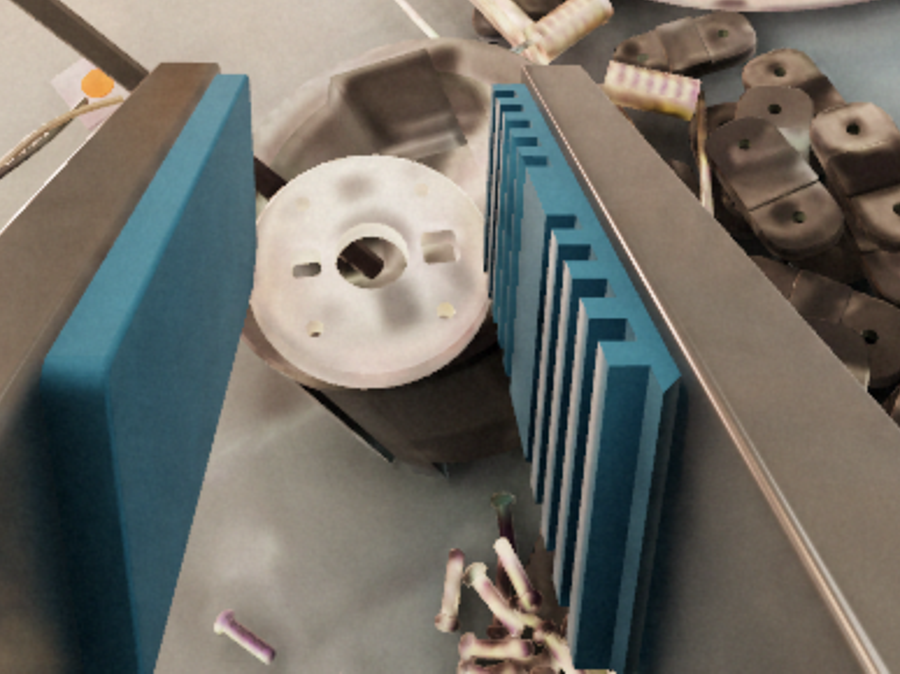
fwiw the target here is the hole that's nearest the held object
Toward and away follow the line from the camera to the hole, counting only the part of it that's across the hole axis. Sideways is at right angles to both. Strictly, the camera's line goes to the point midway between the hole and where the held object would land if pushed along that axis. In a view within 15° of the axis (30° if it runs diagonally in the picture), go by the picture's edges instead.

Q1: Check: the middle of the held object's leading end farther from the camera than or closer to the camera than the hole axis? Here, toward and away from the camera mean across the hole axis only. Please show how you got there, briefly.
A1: Bottom at [371, 268], hole at [391, 189]
Gap along the axis ≈ 9.4 mm
Pushed straight in, it lands at [399, 305]
Its miss has a component of 99.9 px closer to the camera
Scale that way ≈ 6.96 px/mm
Offset = 99.9 / 6.96 = 14.4 mm
=> closer

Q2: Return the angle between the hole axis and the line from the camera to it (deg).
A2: 38°

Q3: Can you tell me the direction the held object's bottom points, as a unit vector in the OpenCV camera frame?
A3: [-0.03, 0.62, 0.79]

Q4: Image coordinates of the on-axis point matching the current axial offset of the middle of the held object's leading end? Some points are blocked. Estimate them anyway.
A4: [364, 147]
